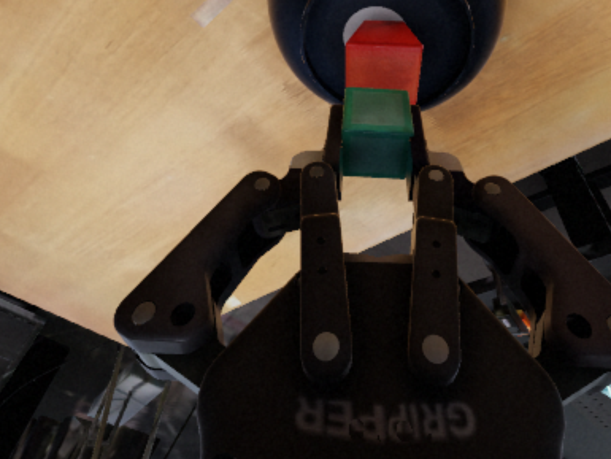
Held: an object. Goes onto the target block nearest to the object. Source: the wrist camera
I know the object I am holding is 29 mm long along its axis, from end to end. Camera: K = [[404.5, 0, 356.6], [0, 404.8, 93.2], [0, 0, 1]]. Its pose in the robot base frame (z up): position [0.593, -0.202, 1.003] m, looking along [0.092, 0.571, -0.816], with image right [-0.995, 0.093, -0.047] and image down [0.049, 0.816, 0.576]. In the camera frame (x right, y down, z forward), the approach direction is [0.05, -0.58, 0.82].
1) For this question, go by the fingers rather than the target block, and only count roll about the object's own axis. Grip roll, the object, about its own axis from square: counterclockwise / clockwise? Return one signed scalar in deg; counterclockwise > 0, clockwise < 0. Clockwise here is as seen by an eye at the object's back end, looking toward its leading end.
-3
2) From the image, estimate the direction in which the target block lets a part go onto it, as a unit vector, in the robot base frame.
[0.00, 0.00, -1.00]
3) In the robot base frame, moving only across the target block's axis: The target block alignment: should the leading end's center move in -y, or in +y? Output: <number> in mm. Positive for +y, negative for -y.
3
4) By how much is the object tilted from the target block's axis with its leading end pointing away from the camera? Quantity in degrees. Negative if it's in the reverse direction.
-1
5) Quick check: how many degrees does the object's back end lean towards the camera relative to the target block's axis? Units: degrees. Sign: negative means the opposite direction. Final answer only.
-1
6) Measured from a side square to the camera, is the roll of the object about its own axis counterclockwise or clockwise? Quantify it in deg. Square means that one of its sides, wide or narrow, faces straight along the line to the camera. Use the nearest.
clockwise, 5 degrees
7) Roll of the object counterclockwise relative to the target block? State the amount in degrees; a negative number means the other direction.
-2
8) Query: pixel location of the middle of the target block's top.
(382, 76)
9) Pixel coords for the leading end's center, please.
(374, 111)
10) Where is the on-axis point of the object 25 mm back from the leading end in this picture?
(375, 148)
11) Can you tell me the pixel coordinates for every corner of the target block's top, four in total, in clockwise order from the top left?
(345, 43), (423, 46), (416, 106), (345, 103)
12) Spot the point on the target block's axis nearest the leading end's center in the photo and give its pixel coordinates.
(382, 115)
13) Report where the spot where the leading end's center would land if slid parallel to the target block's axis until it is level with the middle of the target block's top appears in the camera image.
(375, 72)
